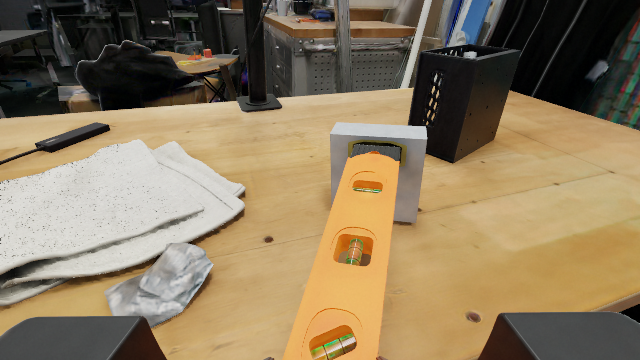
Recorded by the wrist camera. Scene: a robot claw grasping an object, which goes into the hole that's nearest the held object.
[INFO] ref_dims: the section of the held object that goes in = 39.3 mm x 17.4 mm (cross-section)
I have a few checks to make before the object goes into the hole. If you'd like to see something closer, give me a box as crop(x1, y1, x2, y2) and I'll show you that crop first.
crop(250, 70, 450, 270)
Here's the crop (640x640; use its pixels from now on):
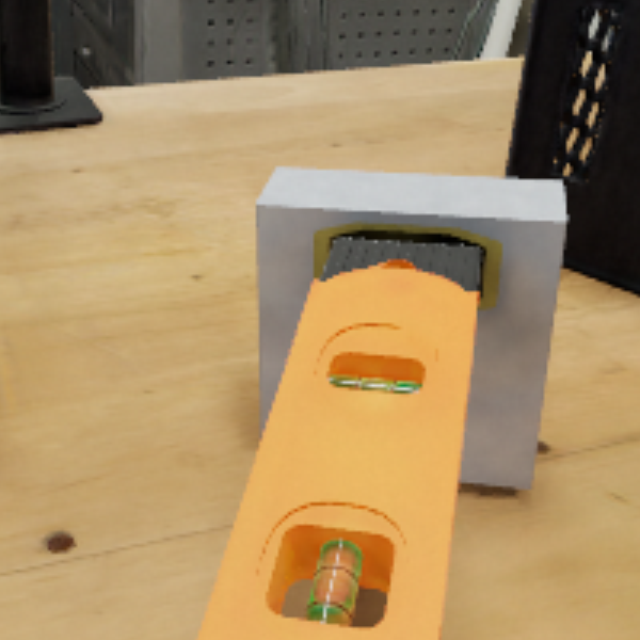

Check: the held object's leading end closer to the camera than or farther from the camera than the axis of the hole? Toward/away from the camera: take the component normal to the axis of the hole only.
closer

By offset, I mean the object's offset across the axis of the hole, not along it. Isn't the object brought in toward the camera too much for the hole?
Yes

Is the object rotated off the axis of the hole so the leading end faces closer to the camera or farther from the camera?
closer

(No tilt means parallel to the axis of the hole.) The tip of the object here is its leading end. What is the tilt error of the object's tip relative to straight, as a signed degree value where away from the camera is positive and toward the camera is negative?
-9.8°

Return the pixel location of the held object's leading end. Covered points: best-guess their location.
(407, 253)

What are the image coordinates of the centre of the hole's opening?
(404, 267)

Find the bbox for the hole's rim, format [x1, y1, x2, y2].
[327, 230, 486, 304]

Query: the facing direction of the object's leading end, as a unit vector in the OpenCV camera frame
[0.25, -0.62, 0.75]

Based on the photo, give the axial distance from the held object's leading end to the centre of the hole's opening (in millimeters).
4

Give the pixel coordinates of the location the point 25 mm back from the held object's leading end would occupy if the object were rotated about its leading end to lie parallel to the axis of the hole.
(398, 292)

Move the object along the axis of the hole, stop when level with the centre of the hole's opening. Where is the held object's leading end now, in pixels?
(408, 247)
